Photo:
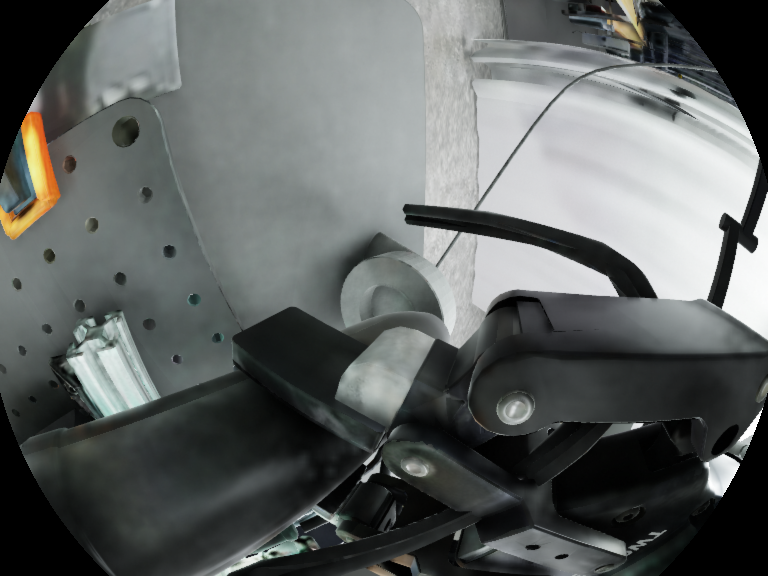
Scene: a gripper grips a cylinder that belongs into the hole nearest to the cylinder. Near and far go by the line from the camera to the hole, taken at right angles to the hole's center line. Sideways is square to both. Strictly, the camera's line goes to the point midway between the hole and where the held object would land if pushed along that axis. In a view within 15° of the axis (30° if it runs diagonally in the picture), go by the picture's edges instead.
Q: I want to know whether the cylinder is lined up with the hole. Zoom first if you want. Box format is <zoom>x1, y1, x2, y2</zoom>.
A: <zoom>190, 100, 620, 530</zoom>
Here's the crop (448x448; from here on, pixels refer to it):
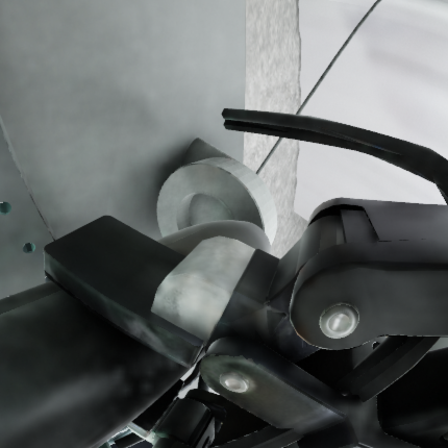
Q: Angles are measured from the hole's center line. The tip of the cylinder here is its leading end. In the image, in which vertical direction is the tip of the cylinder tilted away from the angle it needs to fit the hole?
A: Down
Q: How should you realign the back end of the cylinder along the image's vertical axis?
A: Tilt it down
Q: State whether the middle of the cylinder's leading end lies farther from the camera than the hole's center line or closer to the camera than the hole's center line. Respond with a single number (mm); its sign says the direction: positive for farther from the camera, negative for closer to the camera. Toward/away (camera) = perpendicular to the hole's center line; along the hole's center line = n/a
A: -17.3
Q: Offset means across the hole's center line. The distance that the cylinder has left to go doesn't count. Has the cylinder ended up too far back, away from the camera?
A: No
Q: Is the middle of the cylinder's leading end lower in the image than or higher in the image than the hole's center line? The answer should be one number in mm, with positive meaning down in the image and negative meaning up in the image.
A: 21.2
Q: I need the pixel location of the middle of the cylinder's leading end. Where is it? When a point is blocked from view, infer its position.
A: (247, 246)
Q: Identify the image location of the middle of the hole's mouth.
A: (204, 226)
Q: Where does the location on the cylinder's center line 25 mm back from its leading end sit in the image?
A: (220, 266)
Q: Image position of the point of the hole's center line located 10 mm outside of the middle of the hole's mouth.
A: (193, 233)
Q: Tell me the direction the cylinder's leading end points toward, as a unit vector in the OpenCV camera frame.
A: [0.55, -0.16, 0.82]
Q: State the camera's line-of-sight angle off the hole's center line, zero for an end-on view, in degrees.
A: 39
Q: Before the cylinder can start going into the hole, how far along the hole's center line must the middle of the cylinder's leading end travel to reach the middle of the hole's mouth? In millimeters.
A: 6.0 mm
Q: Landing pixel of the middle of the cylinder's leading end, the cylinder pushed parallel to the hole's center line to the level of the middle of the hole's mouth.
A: (252, 241)
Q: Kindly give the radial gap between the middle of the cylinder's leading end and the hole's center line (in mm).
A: 27.4
